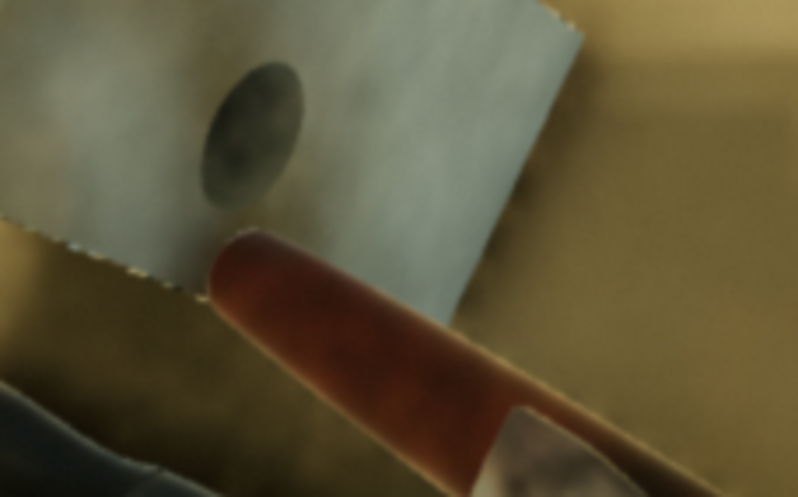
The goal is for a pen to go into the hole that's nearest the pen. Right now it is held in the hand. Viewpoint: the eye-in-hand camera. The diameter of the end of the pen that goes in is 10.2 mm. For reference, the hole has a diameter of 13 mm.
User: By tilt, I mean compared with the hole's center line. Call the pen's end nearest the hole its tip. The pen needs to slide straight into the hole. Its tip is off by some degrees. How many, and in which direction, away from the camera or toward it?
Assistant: 13 degrees, away from the camera.
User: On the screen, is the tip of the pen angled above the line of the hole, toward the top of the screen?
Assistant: Yes
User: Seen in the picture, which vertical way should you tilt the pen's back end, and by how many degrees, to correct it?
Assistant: Up, 5°
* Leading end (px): (242, 270)
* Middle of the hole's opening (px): (253, 137)
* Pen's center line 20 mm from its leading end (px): (404, 378)
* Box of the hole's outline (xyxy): [200, 62, 303, 212]
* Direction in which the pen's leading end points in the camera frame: [-0.62, -0.35, 0.70]
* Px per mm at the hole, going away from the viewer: 6.6
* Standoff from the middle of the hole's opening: 3.9 mm
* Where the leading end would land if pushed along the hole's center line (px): (204, 252)
